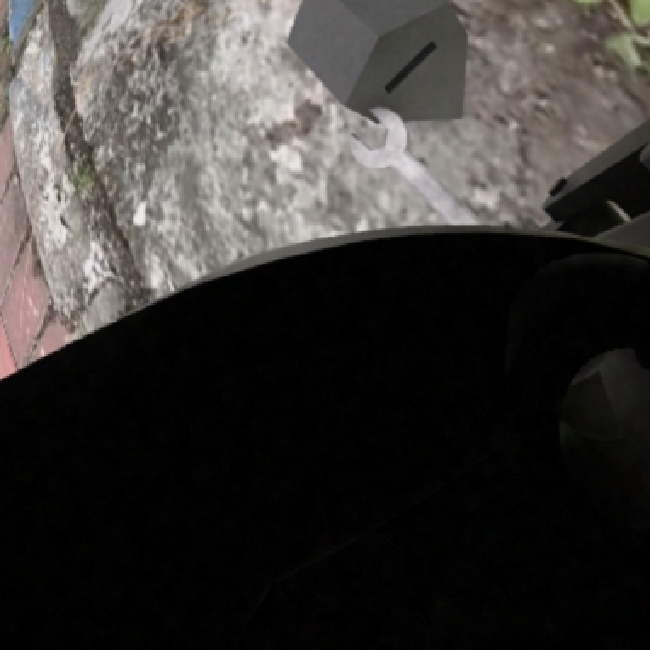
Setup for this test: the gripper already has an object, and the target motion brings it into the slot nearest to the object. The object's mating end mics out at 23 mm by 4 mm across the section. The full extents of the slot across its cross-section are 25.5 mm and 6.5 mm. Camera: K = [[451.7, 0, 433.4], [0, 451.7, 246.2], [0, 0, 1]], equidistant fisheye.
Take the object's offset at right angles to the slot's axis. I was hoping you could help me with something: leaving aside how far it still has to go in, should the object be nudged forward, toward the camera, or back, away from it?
forward
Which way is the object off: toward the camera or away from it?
Away from the camera, 2.8 mm.
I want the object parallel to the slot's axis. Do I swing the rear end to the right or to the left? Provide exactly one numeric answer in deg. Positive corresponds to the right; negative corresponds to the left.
-4
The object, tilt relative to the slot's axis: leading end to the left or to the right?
left
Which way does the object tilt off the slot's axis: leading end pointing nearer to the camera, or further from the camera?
nearer
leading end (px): [361, 121]
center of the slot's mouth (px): [410, 67]
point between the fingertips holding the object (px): [506, 268]
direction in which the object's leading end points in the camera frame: [-0.70, -0.70, 0.12]
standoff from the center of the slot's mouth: 1.1 mm
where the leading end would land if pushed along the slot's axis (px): [359, 119]
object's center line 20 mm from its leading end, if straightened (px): [394, 158]
